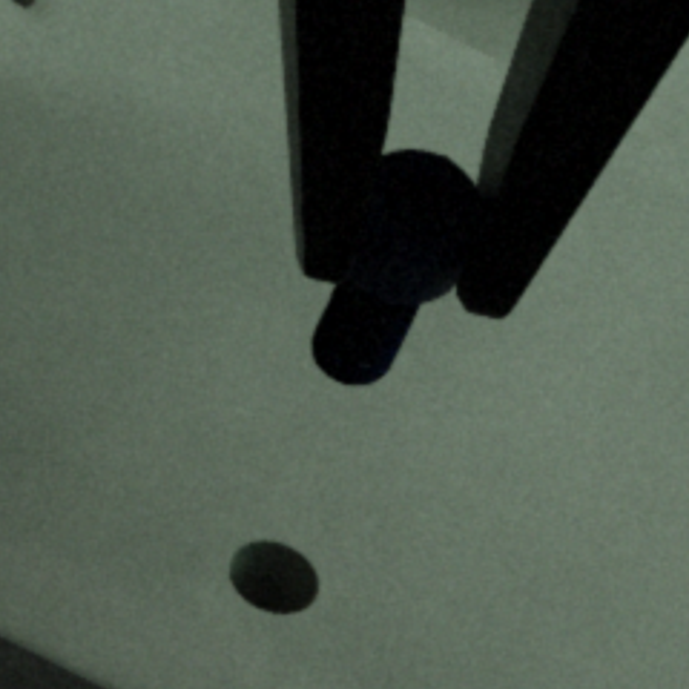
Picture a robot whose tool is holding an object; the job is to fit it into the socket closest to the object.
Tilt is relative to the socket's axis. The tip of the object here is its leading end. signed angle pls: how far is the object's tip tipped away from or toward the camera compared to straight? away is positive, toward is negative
+13°
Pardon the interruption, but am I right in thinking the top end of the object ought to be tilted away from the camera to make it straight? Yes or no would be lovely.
Yes
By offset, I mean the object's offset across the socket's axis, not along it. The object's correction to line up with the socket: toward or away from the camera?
Away
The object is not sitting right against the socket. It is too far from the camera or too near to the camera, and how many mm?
Too near to the camera, by 2.0 mm.
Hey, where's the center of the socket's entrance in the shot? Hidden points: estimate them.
(273, 576)
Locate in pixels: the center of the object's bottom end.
(351, 352)
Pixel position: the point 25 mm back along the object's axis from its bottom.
(412, 221)
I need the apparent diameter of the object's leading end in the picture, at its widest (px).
85 px
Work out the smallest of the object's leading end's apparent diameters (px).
71 px
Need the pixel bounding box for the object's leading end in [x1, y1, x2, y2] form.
[310, 315, 391, 389]
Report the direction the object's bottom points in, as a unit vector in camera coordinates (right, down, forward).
[-0.21, 0.46, 0.86]
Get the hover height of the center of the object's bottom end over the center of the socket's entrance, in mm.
34.9 mm
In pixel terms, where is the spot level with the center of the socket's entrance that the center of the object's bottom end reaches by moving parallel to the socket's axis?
(250, 582)
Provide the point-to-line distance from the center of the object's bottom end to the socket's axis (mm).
2.7 mm
